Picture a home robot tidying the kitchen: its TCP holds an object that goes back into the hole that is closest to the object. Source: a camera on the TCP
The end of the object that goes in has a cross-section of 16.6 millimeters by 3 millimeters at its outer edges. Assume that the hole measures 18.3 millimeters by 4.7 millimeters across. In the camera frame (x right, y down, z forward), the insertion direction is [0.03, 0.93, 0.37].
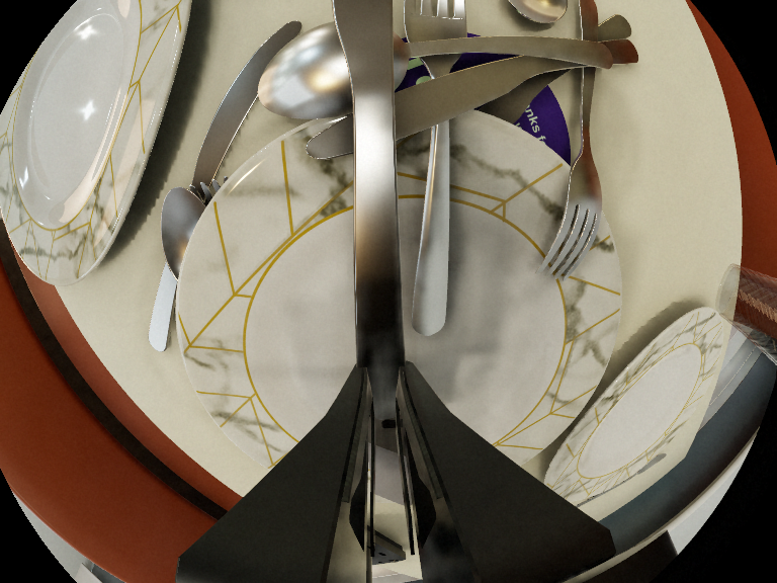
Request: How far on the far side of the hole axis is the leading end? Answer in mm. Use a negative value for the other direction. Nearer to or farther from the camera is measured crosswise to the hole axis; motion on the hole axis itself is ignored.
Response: -3.5

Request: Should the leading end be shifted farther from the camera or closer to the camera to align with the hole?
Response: farther

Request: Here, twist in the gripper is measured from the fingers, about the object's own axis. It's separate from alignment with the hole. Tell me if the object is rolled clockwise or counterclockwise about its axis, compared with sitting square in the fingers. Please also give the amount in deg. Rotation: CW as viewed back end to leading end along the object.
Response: clockwise, 1°

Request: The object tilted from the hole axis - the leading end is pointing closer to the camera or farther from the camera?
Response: farther

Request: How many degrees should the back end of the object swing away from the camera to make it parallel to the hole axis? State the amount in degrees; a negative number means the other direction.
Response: 3
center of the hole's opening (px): (404, 423)
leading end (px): (383, 416)
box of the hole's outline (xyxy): [381, 417, 428, 428]
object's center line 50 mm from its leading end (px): (377, 296)
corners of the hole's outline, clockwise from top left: (381, 420), (426, 417), (428, 425), (382, 428)
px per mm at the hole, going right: 2.5
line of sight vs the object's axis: 41°
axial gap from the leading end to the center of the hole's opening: 7.8 mm
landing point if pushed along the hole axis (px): (384, 430)
